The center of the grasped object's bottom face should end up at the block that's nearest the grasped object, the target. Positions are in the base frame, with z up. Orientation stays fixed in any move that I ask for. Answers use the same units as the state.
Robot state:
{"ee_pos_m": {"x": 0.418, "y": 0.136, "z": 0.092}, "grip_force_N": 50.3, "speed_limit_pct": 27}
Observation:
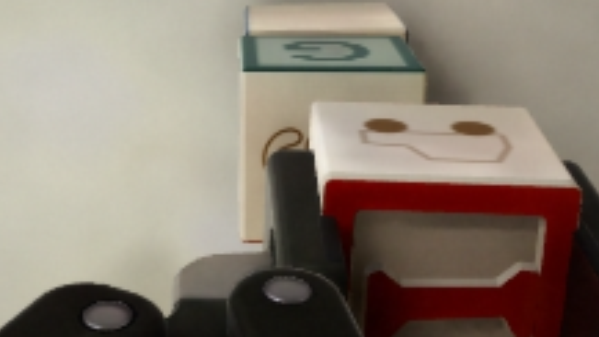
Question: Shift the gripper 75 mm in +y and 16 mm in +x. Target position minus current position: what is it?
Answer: {"x": 0.016, "y": 0.075, "z": 0.000}
